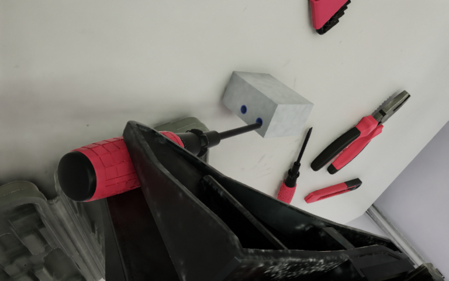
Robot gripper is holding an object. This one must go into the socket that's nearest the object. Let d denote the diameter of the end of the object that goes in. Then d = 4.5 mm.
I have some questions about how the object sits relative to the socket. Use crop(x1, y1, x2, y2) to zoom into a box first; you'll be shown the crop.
crop(230, 80, 330, 180)
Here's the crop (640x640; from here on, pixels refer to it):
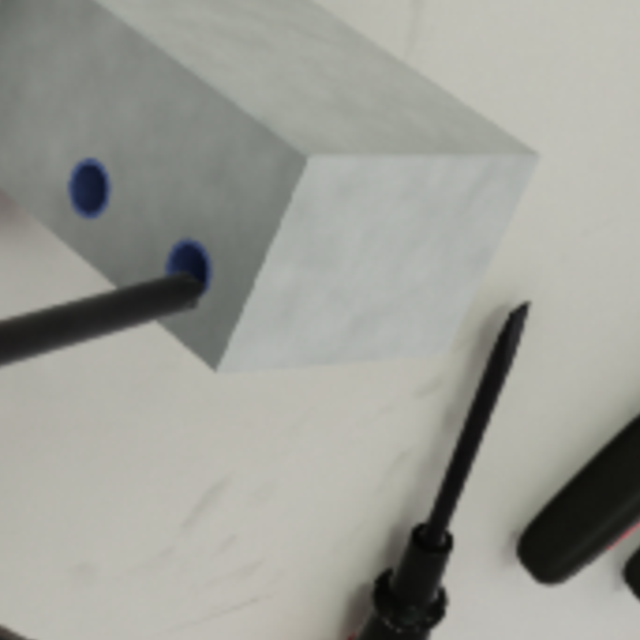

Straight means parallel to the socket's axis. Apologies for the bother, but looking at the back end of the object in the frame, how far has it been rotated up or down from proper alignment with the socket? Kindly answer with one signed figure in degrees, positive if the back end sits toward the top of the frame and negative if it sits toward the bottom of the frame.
-5°

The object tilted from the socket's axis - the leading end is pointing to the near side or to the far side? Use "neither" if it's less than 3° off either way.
Far side

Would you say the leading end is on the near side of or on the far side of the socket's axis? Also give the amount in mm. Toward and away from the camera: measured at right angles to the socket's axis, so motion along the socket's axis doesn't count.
5.6 mm to the near side

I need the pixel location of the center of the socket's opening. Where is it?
x=188, y=270

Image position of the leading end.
x=199, y=287

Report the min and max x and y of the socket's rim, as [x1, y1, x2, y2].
[170, 244, 207, 295]

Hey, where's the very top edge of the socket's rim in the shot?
x=187, y=244

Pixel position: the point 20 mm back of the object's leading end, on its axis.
x=123, y=308

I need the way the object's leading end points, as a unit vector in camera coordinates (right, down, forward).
[0.49, -0.15, 0.86]

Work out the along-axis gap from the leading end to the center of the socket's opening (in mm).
4.2

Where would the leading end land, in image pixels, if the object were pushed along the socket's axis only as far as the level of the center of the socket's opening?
x=225, y=285

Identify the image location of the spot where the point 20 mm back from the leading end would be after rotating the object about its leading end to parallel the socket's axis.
x=72, y=294
